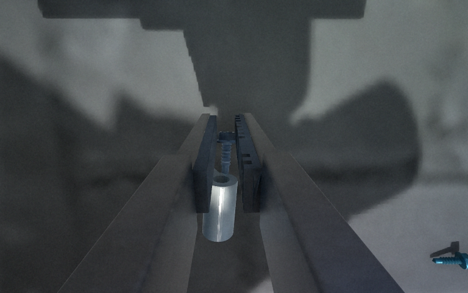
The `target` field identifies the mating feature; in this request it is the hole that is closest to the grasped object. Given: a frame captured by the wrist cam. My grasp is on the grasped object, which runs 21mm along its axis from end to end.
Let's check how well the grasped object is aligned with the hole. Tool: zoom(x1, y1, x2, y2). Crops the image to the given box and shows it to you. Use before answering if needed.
zoom(180, 100, 280, 200)
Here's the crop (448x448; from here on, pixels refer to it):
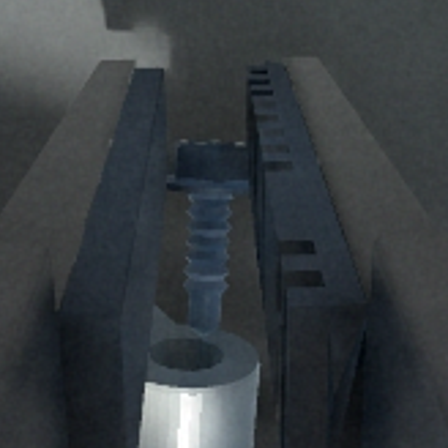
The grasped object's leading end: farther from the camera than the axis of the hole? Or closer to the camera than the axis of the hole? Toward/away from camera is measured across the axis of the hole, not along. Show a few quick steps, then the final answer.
Leading end at [202, 338], hole at [185, 353]
Gap along the axis ≈ 0.0 mm
Pushed straight in, it lands at [202, 339]
Its miss has a component of 15.6 px farther from the camera
Scale that way ≈ 4.1 px/mm
Offset = 15.6 / 4.1 = 3.8 mm
Answer: farther
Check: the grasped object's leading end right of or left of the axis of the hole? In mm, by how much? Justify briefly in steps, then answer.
Leading end at [202, 338], hole at [185, 353]
Gap along the axis ≈ 0.0 mm
Pushed straight in, it lands at [202, 339]
Its miss has a component of 15.9 px right
Scale that way ≈ 9.65 px/mm
Offset = 15.9 / 9.65 = 1.6 mm
Answer: right, 1.6 mm
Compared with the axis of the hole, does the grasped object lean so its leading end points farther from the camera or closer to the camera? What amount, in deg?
closer, 9 degrees
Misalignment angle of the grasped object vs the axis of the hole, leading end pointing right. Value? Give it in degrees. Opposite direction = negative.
1
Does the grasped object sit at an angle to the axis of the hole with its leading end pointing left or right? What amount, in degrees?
right, 1 degree
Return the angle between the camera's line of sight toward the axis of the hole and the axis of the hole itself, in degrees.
65 degrees
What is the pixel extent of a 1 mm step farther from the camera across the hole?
4.3
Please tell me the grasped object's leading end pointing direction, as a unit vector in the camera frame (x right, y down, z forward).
[-0.06, 0.99, 0.13]
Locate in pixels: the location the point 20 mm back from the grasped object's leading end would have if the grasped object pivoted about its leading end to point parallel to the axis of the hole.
[215, 154]
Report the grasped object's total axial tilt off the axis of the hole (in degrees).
9 degrees
